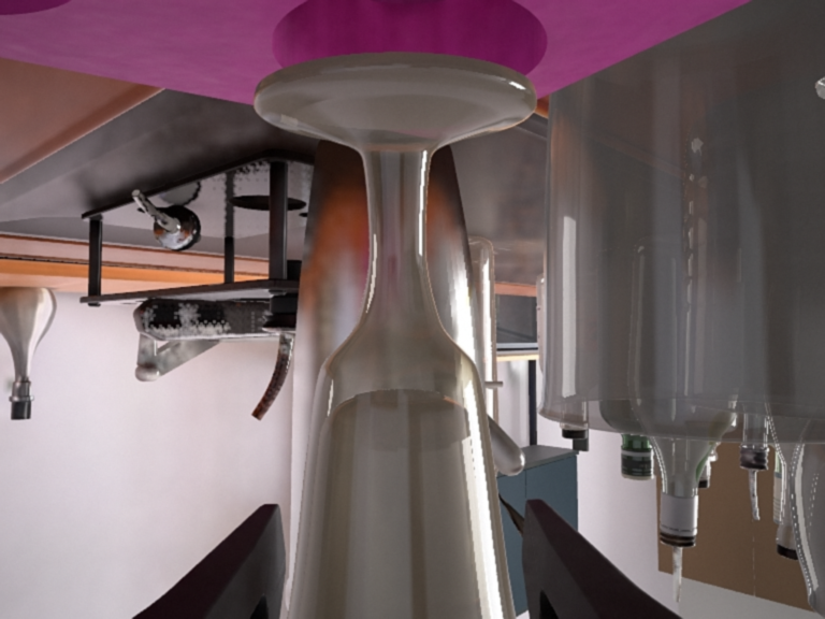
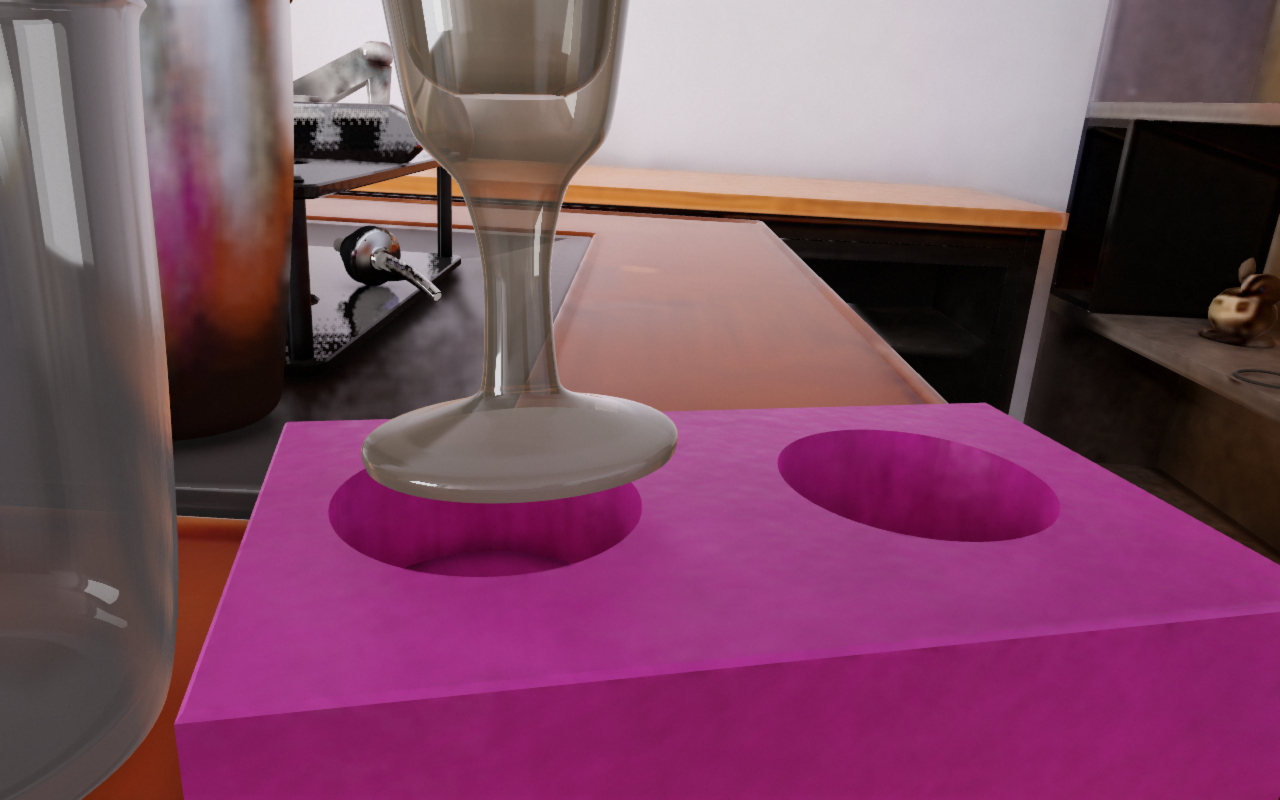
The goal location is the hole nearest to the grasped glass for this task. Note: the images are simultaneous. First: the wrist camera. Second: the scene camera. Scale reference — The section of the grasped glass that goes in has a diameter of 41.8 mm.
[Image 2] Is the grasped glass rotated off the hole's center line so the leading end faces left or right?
right

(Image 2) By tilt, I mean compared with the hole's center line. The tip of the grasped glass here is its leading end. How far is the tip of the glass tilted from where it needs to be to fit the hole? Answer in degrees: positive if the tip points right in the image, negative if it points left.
+4°

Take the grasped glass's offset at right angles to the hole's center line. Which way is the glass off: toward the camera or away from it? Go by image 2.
Toward the camera, 2 mm.

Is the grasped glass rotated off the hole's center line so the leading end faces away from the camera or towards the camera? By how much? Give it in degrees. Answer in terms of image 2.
towards, 4°

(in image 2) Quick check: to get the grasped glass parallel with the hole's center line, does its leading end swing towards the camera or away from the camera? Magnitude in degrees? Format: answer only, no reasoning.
away, 4°
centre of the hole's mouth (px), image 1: [409, 55]
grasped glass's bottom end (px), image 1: [395, 99]
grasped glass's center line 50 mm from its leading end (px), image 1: [400, 427]
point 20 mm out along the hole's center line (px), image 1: [410, 180]
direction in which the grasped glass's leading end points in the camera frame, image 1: [-0.01, -1.00, -0.06]
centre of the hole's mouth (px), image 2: [489, 498]
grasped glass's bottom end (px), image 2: [523, 447]
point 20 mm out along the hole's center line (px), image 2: [490, 361]
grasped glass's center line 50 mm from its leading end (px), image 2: [502, 52]
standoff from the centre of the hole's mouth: 9 mm
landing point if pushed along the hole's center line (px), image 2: [522, 506]
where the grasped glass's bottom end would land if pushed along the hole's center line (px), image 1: [395, 42]

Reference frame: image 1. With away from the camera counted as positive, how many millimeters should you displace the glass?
5 mm

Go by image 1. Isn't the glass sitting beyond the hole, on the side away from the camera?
No

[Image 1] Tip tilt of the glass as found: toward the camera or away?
As found, the tip is tilted 6° toward the camera.

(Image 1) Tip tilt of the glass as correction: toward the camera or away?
As correction, the tip should be tilted 6° away from the camera.
